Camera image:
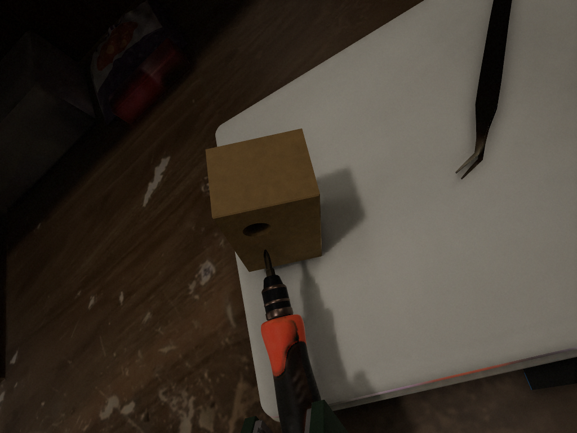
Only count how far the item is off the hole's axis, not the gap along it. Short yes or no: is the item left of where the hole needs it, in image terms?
No
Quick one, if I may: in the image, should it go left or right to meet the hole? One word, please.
left
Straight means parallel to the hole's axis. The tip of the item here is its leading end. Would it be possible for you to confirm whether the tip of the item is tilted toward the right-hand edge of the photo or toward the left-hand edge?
It is tilted toward the left-hand edge.
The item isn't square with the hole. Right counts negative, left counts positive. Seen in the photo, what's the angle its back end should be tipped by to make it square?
3°
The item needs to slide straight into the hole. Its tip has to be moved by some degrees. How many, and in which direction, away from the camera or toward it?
4 degrees, away from the camera.
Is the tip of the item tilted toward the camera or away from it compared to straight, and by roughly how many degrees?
Toward the camera, 4°
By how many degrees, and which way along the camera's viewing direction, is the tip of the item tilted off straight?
4° toward the camera
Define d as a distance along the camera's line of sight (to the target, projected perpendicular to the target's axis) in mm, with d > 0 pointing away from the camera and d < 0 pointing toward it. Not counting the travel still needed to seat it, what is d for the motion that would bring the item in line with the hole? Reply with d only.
-18.6
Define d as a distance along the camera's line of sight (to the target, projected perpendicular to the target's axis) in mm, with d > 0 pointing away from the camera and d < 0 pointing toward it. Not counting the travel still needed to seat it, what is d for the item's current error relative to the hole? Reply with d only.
18.6
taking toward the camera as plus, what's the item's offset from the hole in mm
-18.6 mm
